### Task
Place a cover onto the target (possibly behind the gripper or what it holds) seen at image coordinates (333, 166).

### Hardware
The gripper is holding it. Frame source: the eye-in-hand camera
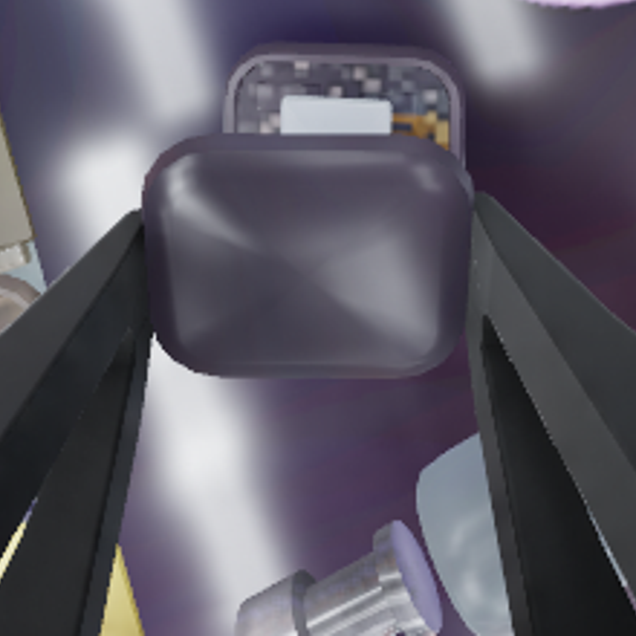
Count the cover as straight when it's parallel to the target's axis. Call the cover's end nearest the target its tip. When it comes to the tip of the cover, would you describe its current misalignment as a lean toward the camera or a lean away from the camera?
Toward
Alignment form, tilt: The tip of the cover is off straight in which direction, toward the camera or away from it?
The tip is off straight by 12° toward the camera.
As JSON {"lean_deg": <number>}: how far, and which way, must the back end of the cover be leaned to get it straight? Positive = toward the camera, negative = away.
{"lean_deg": 12}
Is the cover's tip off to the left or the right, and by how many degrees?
The left, 10°
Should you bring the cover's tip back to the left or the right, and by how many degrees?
The right, 10°
